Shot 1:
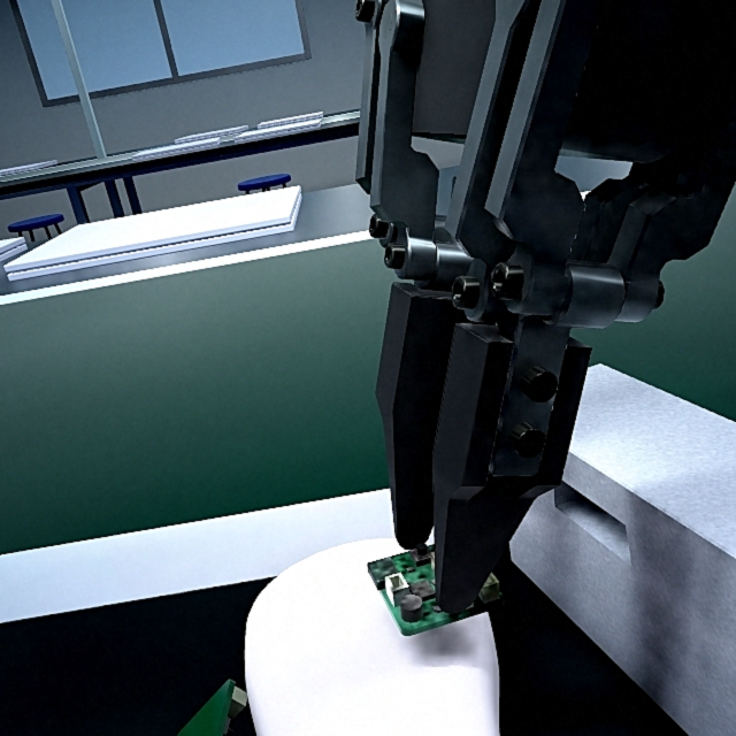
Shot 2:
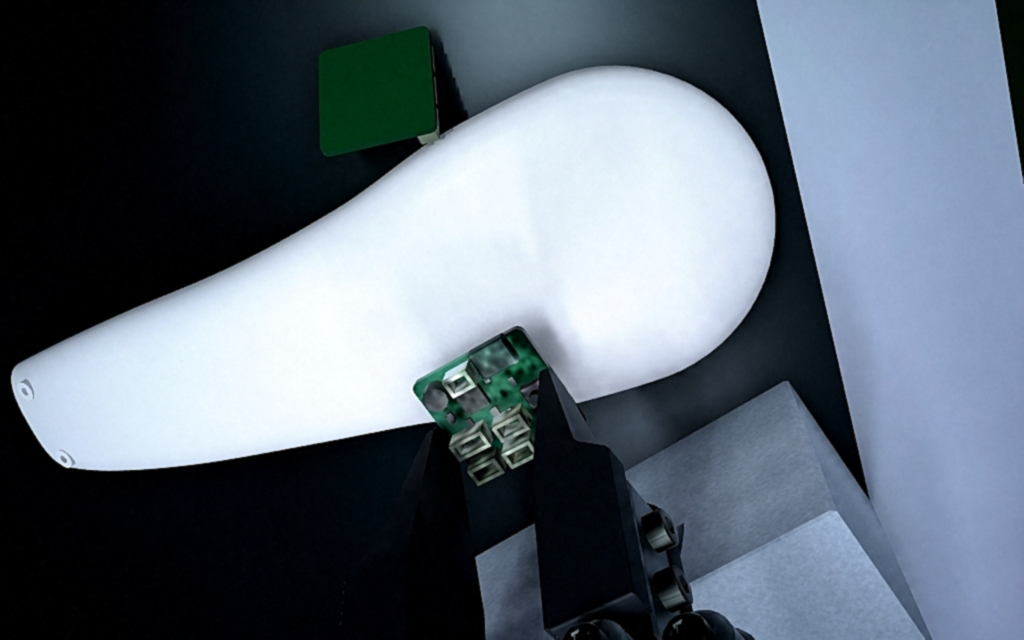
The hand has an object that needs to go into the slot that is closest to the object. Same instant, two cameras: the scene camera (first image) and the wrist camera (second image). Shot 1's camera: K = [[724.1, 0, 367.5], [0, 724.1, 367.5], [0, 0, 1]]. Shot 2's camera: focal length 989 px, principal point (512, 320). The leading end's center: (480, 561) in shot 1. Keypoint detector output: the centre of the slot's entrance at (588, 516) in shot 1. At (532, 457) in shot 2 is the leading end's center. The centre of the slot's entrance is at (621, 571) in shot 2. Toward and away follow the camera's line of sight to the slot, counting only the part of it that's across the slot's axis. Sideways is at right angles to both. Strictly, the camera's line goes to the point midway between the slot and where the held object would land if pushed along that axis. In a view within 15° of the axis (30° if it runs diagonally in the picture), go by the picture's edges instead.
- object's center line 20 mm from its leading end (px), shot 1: (395, 586)
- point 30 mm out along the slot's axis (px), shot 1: (475, 561)
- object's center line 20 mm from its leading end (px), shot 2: (471, 373)
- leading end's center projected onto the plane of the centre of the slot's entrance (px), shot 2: (620, 571)
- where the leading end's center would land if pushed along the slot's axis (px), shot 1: (589, 517)
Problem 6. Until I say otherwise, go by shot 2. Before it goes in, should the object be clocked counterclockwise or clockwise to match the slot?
counterclockwise
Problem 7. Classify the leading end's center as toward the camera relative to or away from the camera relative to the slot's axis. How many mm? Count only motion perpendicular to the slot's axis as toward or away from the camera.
away, 0.3 mm
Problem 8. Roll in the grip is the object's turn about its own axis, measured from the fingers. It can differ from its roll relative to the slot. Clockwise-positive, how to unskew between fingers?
-1.6°
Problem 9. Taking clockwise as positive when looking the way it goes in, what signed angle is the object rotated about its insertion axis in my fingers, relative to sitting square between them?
1.6°
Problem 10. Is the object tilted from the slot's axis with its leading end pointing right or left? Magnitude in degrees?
left, 1.5 deg
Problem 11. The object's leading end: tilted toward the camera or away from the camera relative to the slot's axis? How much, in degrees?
away, 4.7 deg
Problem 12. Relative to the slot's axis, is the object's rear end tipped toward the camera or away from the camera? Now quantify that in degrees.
toward, 4.7 deg
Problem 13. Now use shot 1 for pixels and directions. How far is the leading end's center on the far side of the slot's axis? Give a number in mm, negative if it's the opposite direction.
0.0
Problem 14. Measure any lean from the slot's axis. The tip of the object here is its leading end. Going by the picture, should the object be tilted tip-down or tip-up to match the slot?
tip-up
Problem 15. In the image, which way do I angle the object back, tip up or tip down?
Tip up
